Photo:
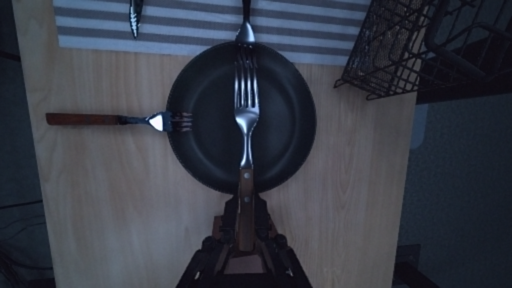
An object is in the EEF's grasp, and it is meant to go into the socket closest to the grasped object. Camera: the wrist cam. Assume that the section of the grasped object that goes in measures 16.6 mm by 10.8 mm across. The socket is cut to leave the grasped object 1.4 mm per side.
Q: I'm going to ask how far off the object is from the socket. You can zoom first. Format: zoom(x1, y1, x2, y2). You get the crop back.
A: zoom(190, 180, 290, 280)
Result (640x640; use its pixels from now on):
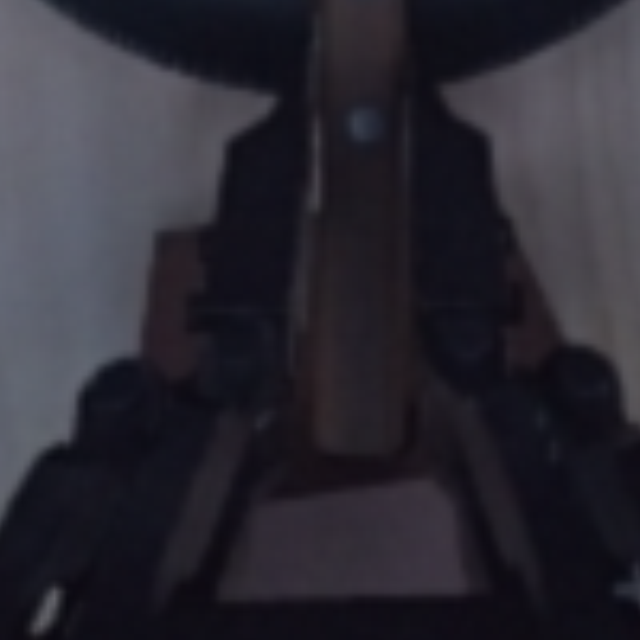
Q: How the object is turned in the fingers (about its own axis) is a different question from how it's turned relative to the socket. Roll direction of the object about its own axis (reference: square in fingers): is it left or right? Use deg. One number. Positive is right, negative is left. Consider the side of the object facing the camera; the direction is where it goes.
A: -5
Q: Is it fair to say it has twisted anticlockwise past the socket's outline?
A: No
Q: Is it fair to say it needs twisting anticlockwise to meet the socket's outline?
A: Yes
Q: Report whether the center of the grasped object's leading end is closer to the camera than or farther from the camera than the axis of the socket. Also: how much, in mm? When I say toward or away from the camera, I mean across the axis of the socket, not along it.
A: 2.9 mm closer
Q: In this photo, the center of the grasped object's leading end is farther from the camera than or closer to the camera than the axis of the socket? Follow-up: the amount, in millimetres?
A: 2.9 mm closer
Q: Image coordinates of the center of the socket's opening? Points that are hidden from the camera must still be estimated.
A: (368, 428)
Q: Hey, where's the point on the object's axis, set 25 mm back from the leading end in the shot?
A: (360, 311)
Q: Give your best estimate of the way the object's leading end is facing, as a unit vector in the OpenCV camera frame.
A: [-0.01, 0.99, 0.12]
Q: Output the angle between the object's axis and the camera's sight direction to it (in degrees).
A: 48
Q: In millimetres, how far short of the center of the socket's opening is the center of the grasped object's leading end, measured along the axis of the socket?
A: 1.2 mm
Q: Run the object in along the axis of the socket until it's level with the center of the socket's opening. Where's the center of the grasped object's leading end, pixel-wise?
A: (360, 441)
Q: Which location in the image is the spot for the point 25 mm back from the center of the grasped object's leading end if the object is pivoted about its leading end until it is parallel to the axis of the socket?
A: (360, 310)
